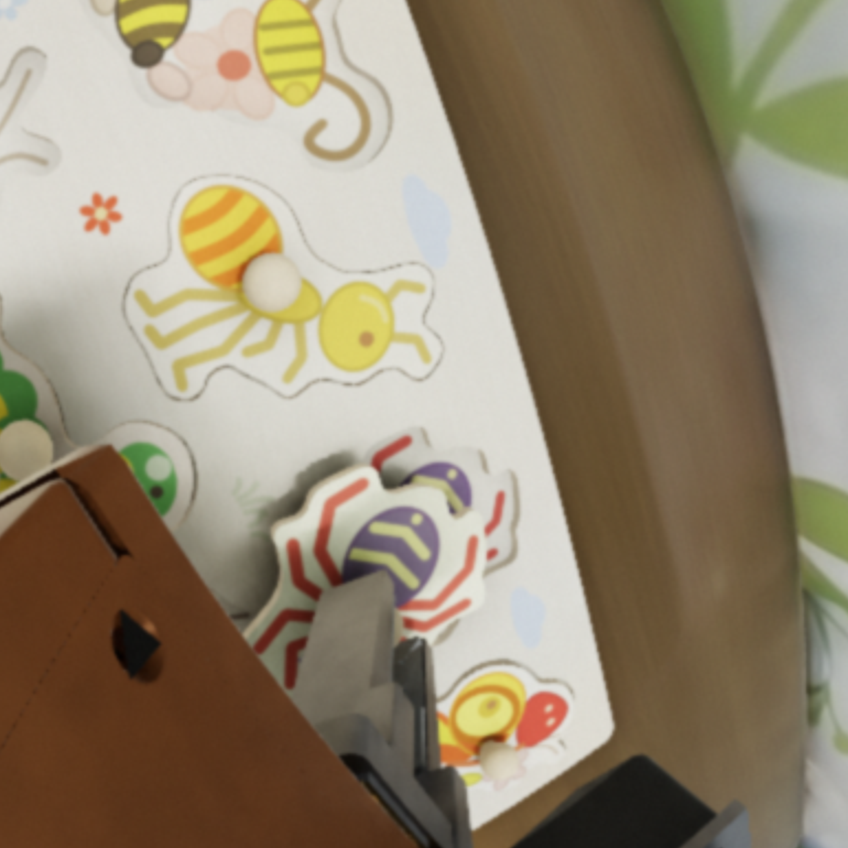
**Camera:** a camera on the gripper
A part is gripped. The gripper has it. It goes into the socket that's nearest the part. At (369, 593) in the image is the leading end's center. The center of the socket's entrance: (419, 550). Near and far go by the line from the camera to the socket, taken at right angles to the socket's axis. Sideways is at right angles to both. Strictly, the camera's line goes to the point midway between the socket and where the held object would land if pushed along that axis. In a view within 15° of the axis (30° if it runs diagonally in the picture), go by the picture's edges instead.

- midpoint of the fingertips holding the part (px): (377, 625)
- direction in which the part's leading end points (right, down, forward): [-0.43, -0.20, 0.88]
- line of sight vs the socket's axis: 32 deg
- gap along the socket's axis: 10 mm
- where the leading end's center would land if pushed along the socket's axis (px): (355, 576)
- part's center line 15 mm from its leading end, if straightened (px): (393, 620)
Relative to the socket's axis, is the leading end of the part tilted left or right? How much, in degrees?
left, 1 deg
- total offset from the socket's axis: 18 mm
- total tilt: 1 deg
